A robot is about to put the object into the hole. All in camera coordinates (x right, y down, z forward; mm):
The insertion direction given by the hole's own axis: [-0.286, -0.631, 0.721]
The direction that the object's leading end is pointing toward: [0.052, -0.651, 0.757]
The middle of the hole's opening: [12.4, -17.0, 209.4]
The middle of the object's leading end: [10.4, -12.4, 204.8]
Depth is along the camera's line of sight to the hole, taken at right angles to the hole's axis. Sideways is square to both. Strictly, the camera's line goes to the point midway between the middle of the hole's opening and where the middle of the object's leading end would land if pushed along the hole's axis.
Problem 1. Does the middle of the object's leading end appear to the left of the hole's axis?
yes

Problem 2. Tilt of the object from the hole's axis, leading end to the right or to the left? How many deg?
right, 18°

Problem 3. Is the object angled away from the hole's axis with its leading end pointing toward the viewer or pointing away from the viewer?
away
